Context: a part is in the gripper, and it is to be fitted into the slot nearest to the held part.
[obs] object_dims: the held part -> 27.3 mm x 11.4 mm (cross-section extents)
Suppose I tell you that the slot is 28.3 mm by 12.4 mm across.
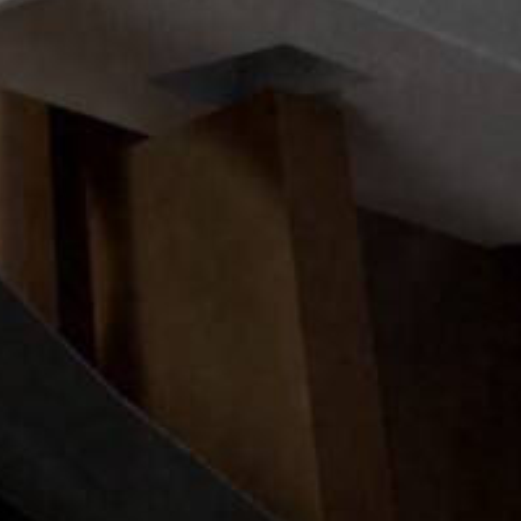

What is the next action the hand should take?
Tilt the part's back end 15.7 degrees left and 7.4 degrees farther from the camera, pivoting on its leading end. Twist it 13.6 degrees counterclockwise, as seen from its back end. Move the part 3 mm right and 4 mm closer to the camera. Then slide it straight in.
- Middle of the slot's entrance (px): [255, 79]
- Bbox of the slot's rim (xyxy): [138, 43, 380, 112]
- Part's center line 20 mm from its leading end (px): [229, 318]
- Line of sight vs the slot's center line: 74.2 degrees
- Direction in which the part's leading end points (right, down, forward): [-0.15, -0.88, 0.45]
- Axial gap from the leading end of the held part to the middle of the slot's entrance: 6 mm
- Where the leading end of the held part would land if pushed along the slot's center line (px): [221, 84]
